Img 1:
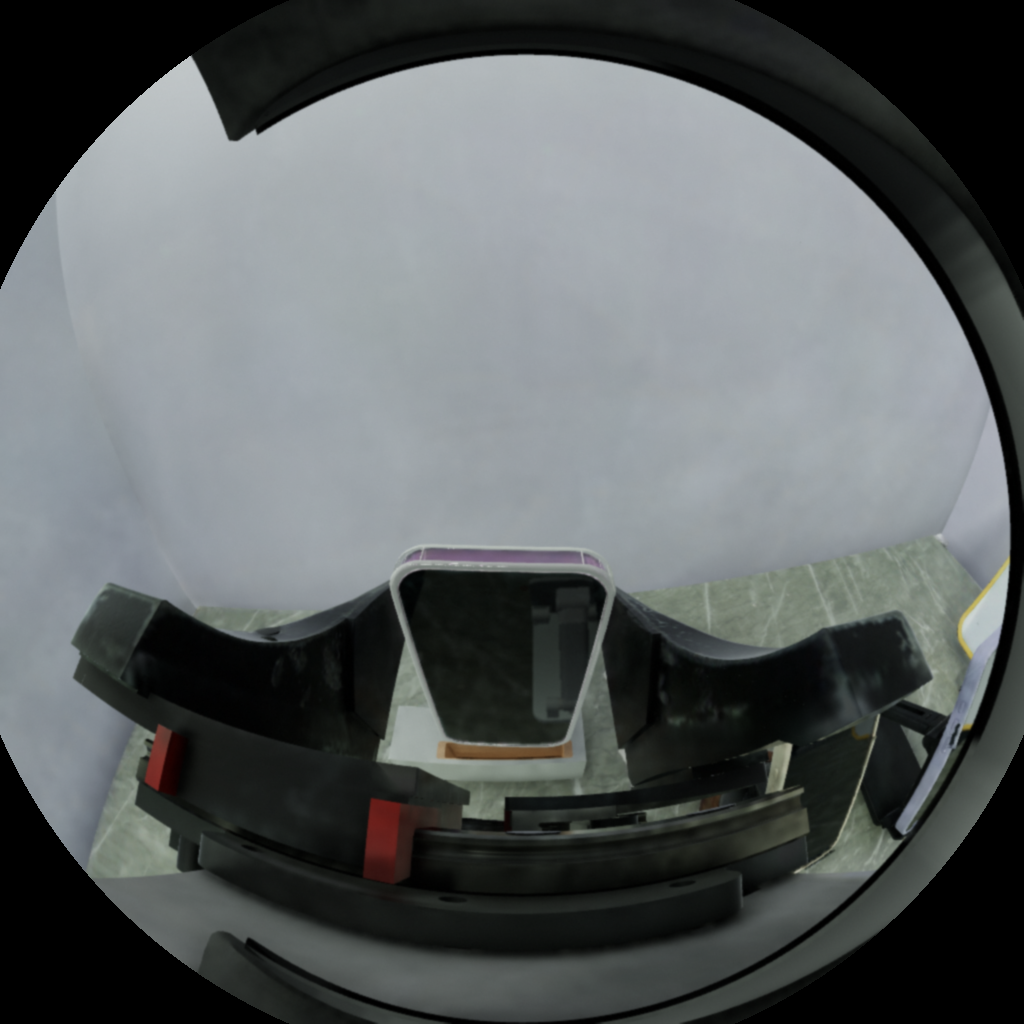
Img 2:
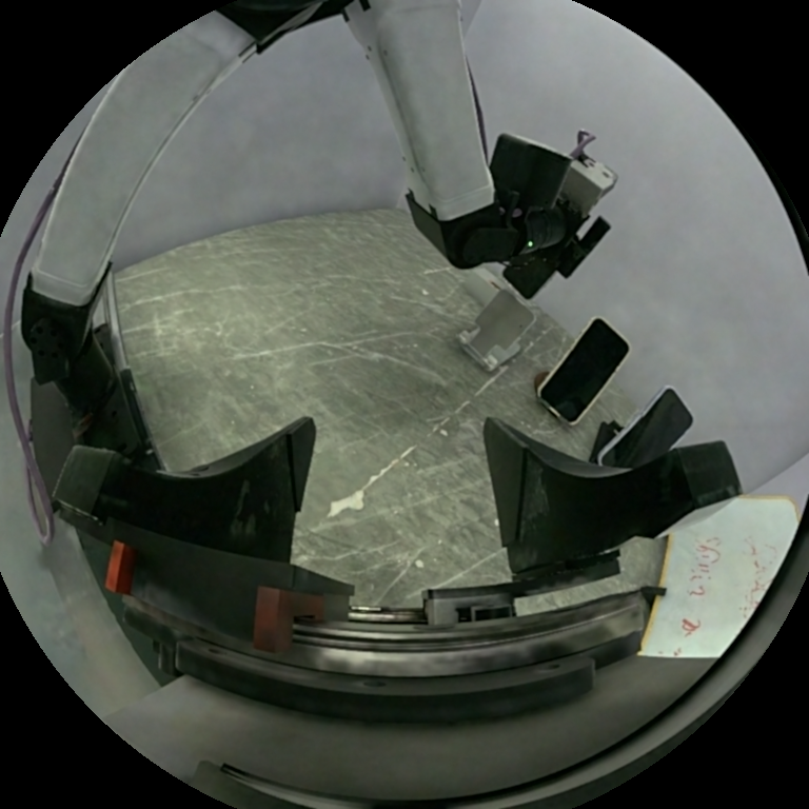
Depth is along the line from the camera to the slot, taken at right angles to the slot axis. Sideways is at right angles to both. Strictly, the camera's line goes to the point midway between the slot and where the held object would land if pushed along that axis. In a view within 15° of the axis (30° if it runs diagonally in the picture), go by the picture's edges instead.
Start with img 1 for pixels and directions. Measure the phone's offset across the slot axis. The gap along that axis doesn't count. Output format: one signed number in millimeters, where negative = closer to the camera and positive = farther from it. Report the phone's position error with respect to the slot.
1.3
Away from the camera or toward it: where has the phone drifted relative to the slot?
Away from it
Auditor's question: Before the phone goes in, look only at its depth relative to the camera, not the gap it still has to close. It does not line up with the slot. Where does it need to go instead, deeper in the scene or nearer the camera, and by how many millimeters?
Nearer the camera, 1.3 mm
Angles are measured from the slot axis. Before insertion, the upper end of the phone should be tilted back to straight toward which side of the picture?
Left
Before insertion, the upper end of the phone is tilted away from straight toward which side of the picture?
Right
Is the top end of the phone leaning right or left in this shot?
Right.
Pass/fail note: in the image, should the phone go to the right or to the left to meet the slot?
To the left
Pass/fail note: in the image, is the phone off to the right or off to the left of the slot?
Off to the right
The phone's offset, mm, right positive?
3.3 mm
